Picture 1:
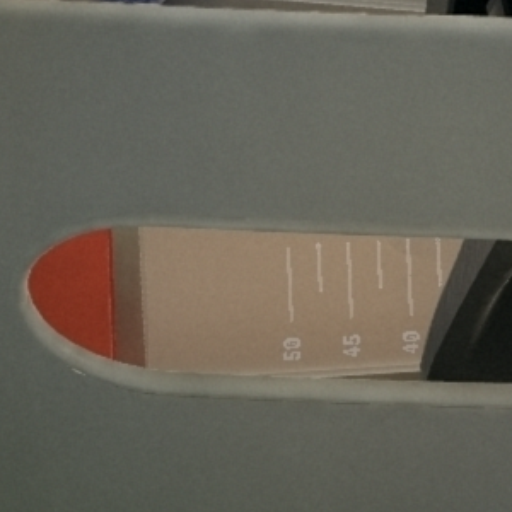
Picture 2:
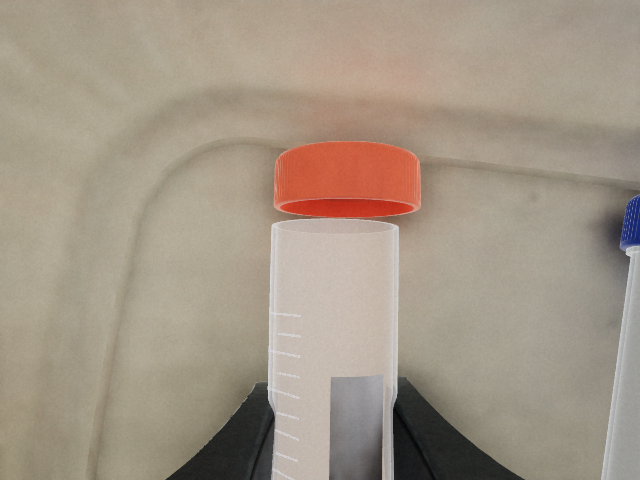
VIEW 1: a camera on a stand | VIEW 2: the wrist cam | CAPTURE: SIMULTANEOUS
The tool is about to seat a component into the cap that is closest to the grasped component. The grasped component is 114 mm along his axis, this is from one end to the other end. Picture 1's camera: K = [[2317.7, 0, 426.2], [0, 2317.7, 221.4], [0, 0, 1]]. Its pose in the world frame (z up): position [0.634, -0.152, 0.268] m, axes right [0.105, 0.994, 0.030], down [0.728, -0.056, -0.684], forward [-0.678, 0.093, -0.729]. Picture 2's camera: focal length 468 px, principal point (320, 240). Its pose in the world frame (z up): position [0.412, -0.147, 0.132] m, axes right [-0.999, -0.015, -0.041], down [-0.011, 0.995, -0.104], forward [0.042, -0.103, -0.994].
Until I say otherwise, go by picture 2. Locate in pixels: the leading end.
(334, 227)

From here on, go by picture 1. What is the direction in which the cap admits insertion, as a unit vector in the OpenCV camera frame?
[-0.99, 0.03, -0.12]

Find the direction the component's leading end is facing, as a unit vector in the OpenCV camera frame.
[-0.99, 0.05, -0.10]

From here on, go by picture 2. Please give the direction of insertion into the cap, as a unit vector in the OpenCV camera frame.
[0.01, -1.00, 0.07]

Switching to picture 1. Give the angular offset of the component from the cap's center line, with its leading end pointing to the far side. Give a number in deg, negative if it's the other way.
1.1

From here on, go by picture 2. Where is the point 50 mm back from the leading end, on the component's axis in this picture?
(331, 446)

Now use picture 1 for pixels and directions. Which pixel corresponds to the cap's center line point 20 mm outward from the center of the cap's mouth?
(251, 271)

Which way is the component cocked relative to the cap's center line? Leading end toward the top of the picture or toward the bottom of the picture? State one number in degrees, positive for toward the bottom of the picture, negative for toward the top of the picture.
0.8

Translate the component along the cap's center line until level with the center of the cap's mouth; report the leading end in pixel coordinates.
(111, 283)

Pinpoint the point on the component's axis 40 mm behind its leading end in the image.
(425, 268)

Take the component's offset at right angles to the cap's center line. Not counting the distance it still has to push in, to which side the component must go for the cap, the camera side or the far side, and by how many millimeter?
To the far side, 3 mm.

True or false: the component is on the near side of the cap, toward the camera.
True

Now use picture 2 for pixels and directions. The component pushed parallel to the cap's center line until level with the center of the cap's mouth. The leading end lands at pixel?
(335, 208)

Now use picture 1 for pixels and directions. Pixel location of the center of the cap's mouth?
(111, 276)

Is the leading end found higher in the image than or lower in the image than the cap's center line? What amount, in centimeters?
Lower, 0.1 cm

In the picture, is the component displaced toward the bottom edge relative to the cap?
Yes

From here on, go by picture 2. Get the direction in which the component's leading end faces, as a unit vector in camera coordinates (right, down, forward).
[0.02, -1.00, 0.09]

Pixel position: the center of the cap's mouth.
(346, 209)

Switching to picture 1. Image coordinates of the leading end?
(143, 282)

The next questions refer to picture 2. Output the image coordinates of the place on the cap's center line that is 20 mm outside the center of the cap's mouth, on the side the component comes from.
(345, 292)

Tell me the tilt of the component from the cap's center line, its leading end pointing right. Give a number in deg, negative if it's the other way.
0.2
